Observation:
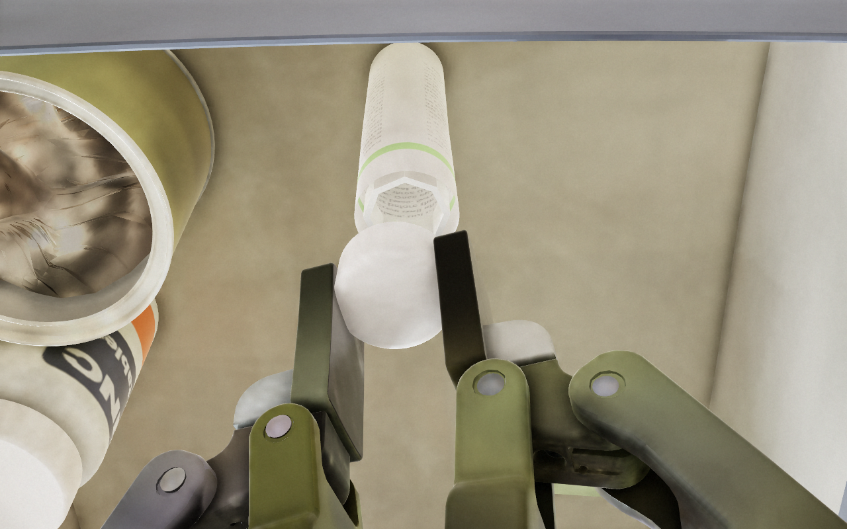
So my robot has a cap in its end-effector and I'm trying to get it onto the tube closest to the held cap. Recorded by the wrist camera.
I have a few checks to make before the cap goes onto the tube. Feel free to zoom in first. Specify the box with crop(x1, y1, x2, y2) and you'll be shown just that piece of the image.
crop(270, 130, 480, 340)
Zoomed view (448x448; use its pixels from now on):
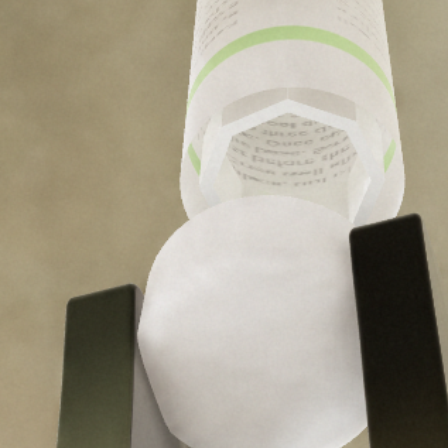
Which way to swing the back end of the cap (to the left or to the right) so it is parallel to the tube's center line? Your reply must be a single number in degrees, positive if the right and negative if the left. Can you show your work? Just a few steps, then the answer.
Leading end at (269, 302)
10 mm back along its center line: (265, 348)
If it were straight, that would be at (267, 357)
The difference has a component of 1.9 px to the left
At about 10.41 px/mm, that's 1.9 / 10.41 = 0.2 mm
Its back end leans asin(0.2 / 10) = 1° that way, so its leading end points to the right
Answer: +1
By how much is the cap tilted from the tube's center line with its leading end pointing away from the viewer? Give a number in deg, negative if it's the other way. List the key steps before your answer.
Leading end at (269, 302)
10 mm back along its center line: (265, 348)
If it were straight, that would be at (267, 357)
The difference has a component of 8.2 px toward the viewer
At about 8.68 px/mm, that's 8.2 / 8.68 = 0.9 mm
Its back end leans asin(0.9 / 10) = 5° that way, so its leading end points away from the viewer
Answer: +5
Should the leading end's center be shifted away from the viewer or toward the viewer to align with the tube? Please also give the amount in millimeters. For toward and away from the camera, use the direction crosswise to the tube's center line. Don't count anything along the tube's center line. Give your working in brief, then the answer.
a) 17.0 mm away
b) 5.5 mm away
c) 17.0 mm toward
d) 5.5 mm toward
Leading end at (269, 302), tube at (292, 183)
Gap along the axis ≈ 15.0 mm
Pushed straight on, it lands at (271, 228)
Its miss has a component of 45.1 px away from the viewer
Scale that way ≈ 8.19 px/mm
Offset = 45.1 / 8.19 = 5.5 mm
Answer: d
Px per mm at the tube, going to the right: 9.4
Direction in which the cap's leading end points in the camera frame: [0.00, -0.44, 0.90]
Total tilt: 6 degrees
